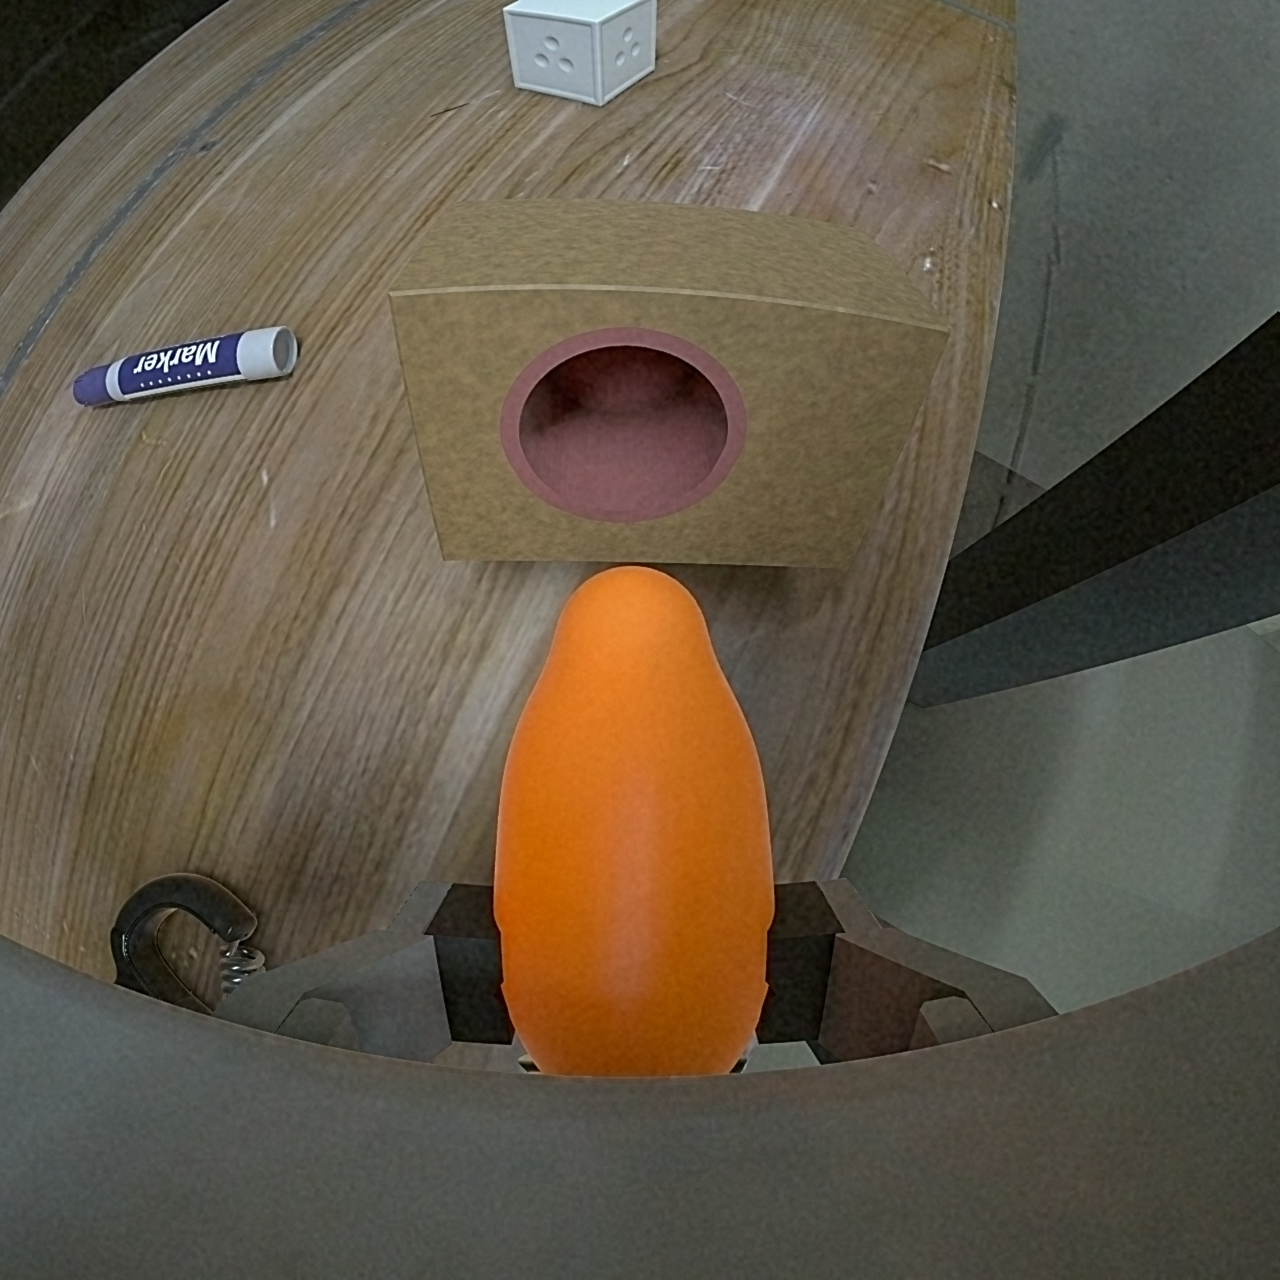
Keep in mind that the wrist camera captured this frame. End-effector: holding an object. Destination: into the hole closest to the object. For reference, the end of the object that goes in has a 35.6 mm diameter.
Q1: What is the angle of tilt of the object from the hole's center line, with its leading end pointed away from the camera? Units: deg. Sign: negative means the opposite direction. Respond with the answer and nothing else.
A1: -24
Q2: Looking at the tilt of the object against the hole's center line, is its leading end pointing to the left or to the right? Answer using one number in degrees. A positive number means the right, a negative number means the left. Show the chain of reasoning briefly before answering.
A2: Leading end at x=630, y=569
50 mm back along its center line: x=634, y=930
If it were straight, that would be at x=644, y=941
The difference has a component of 10.8 px to the left
At about 8.38 px/mm, that's 10.8 / 8.38 = 1.3 mm
Its back end leans asin(1.3 / 50) = 1° that way, so its leading end points to the right
=> 1
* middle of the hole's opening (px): x=623, y=436
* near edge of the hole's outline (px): x=620, y=345
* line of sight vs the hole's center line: 37°
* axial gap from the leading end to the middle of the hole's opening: 31.7 mm
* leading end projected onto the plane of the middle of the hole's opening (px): x=626, y=434
